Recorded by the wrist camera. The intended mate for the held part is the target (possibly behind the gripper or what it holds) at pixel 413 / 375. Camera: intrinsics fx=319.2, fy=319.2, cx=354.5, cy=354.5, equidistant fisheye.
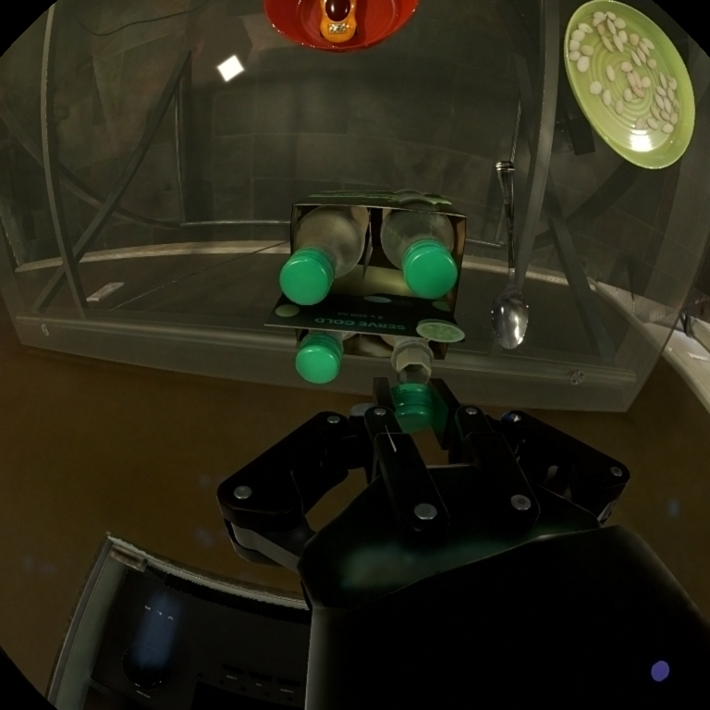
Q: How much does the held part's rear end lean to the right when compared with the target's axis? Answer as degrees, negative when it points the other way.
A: +1.5
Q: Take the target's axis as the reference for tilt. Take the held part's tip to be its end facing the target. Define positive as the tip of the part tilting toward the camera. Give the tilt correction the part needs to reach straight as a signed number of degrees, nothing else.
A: -19.2
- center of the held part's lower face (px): (407, 394)
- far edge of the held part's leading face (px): (407, 405)
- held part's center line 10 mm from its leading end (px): (408, 411)
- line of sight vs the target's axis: 39.3°
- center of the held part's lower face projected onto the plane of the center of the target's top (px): (406, 375)
